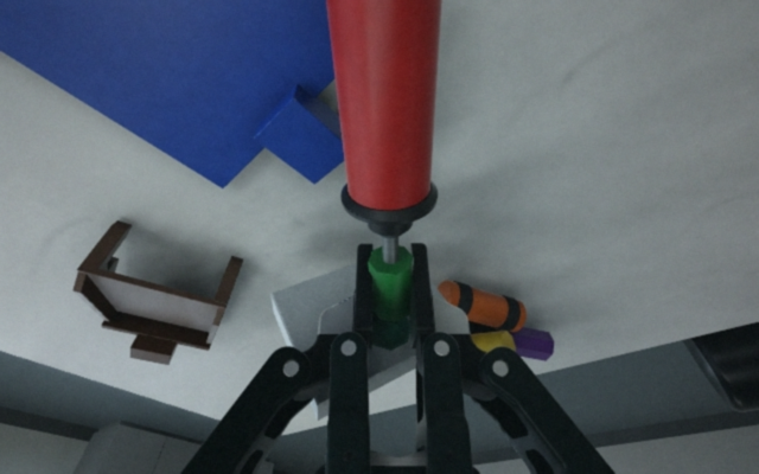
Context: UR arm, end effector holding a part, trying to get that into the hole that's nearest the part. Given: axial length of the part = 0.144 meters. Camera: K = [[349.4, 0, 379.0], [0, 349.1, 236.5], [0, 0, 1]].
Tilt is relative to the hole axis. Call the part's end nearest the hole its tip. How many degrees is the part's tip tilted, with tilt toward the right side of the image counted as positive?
10.3°
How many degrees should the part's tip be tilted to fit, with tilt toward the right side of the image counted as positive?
-10.3°
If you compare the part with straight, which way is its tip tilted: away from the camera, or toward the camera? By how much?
Toward the camera, 3.4 degrees
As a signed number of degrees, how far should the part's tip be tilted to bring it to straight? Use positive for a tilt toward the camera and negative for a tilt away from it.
-3.4°
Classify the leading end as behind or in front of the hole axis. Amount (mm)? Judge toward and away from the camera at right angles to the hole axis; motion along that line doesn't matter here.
0.4 mm behind
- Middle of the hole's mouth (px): (386, 326)
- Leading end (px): (392, 306)
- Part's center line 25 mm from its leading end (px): (391, 264)
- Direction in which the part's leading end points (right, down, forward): [0.04, 0.76, 0.64]
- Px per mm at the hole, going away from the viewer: 1.9
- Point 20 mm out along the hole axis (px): (393, 302)
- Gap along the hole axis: 16.4 mm
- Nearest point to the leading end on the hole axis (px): (392, 306)
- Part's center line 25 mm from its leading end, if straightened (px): (401, 269)
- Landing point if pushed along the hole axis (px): (387, 325)
